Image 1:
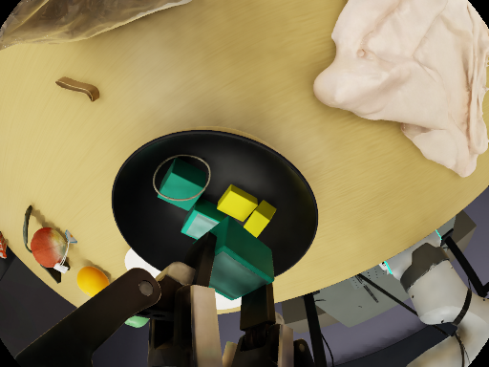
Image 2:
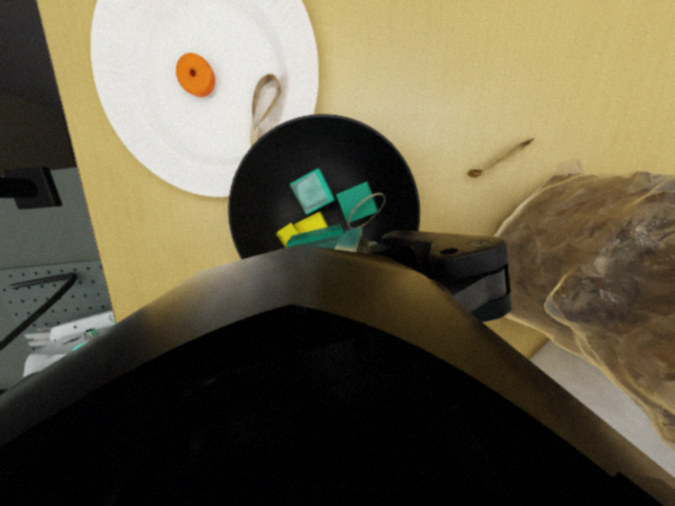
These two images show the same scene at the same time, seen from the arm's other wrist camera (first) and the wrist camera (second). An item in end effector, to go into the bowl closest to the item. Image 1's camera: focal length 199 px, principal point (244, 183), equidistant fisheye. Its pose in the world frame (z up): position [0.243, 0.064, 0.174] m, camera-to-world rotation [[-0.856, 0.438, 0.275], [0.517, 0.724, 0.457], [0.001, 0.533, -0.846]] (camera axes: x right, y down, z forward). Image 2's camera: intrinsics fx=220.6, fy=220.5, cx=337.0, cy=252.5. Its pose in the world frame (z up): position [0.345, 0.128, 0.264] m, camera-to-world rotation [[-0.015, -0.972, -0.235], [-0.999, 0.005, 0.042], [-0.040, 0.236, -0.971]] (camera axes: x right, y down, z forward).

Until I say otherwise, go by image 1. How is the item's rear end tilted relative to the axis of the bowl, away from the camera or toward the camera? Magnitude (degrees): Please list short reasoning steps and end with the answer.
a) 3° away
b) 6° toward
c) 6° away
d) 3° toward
If it were straight, the item would be seen about 51° from end-on
It's seen about 45° from end-on
Its rear end leans 51 - 45 = 6° toward the camera, so its leading end points away from the camera
So: b
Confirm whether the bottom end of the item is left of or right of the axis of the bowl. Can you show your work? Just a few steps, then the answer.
Leading end at (231, 247), bowl at (209, 237)
Gap along the axis ≈ 18.6 mm
Pushed straight in, it lands at (233, 227)
Its miss has a component of 22.1 px right
Scale that way ≈ 1.31 px/mm
Offset = 22.1 / 1.31 = 16.9 mm
So: right
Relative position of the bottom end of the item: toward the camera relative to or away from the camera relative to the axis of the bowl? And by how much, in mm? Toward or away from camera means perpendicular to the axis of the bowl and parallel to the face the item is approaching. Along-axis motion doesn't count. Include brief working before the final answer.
Leading end at (231, 247), bowl at (209, 237)
Gap along the axis ≈ 18.6 mm
Pushed straight in, it lands at (233, 227)
Its miss has a component of 13.0 px toward the camera
Scale that way ≈ 0.89 px/mm
Offset = 13.0 / 0.89 = 14.6 mm
So: toward, 14.6 mm
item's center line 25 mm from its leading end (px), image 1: (228, 276)
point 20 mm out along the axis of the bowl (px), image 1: (206, 258)
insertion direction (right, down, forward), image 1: [0.00, -0.53, 0.85]
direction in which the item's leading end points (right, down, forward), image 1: [0.03, -0.45, 0.89]
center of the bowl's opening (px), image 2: (322, 221)
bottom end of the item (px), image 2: (321, 250)
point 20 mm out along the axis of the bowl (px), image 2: (319, 223)
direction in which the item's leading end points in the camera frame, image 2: [-0.06, -0.26, 0.96]
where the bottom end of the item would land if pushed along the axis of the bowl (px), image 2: (323, 246)
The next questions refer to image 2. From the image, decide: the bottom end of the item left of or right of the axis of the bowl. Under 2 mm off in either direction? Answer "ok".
ok
